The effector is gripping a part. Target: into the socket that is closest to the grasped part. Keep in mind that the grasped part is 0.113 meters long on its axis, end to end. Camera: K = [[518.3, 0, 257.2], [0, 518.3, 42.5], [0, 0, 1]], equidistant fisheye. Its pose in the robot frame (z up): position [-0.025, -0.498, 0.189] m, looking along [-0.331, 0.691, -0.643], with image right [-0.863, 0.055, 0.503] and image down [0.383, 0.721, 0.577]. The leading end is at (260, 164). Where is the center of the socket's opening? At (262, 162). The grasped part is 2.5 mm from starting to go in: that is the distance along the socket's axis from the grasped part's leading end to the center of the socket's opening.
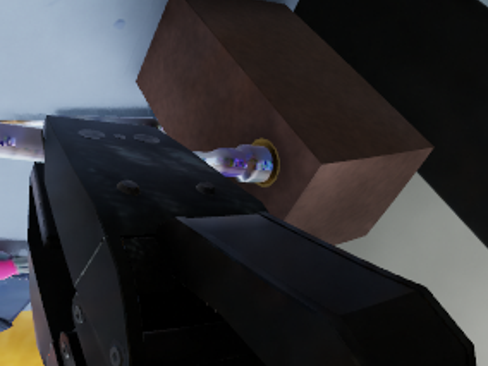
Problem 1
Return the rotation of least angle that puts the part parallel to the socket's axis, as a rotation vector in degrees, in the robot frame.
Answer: [-3, -5, 3]
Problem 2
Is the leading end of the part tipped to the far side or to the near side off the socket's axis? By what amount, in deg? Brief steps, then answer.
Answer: If it were straight, the part would be seen about 49° from end-on
It's seen about 50° from end-on
Its tail end leans 50 - 49 = 1° to the far side, so its leading end points to the near side
=> near side, 1 deg
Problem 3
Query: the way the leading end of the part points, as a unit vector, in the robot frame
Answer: [-0.80, 0.60, 0.11]
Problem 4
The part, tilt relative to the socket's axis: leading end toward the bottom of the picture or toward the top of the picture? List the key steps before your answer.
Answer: Leading end at (260, 164)
50 mm back along its center line: (93, 152)
If it were straight, that would be at (95, 177)
The difference has a component of 25.5 px toward the top of the picture
At about 4.34 px/mm, that's 25.5 / 4.34 = 5.9 mm
Its tail end leans asin(5.9 / 50) = 7° that way, so its leading end points toward the bottom of the picture
=> down
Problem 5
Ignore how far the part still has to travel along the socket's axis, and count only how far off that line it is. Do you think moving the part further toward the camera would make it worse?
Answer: Yes
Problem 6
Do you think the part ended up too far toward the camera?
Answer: Yes
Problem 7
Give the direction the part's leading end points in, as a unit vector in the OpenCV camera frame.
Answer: [0.77, 0.18, 0.61]
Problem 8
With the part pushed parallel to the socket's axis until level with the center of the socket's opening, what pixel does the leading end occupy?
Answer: (267, 163)
